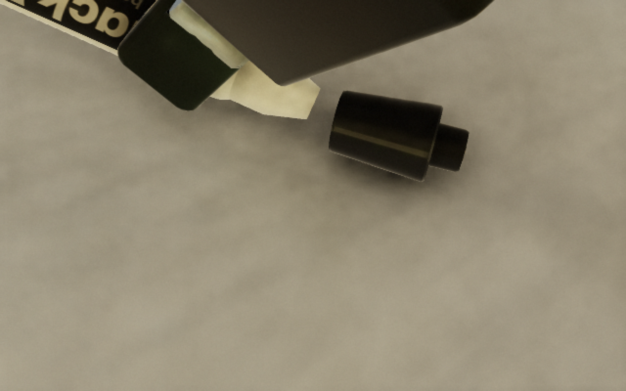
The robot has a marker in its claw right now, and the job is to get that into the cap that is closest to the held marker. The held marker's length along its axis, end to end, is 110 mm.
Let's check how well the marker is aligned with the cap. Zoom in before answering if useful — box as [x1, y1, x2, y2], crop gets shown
[230, 20, 390, 180]
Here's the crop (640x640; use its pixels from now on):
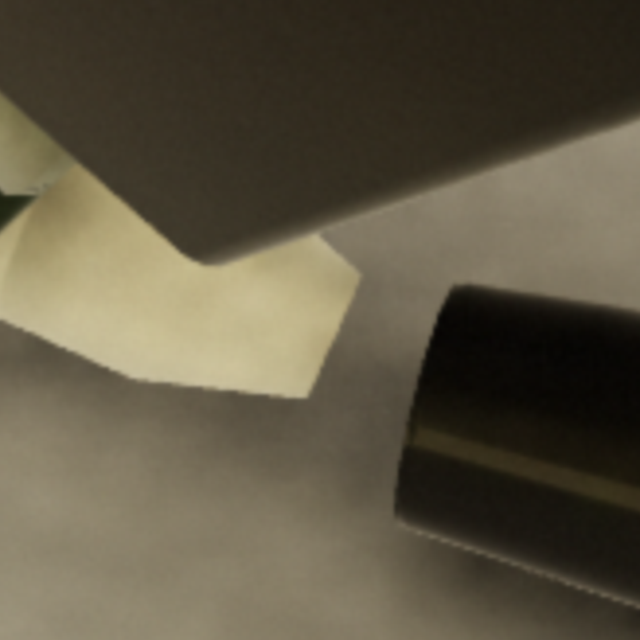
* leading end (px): [334, 337]
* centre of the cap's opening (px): [433, 405]
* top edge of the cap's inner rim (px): [462, 285]
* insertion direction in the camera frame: [0.96, 0.25, -0.13]
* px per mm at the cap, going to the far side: 2.0
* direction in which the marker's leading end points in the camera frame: [0.91, 0.41, 0.05]
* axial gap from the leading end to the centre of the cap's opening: 0.0068 m
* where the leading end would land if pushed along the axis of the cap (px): [444, 364]
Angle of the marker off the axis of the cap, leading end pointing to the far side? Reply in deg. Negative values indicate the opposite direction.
9
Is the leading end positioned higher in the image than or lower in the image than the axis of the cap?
higher
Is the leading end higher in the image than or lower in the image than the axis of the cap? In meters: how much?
higher, 0.0025 m
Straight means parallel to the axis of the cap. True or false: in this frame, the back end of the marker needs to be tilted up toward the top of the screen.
False
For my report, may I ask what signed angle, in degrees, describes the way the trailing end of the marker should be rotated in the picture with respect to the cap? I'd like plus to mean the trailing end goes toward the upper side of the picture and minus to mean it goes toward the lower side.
-11°
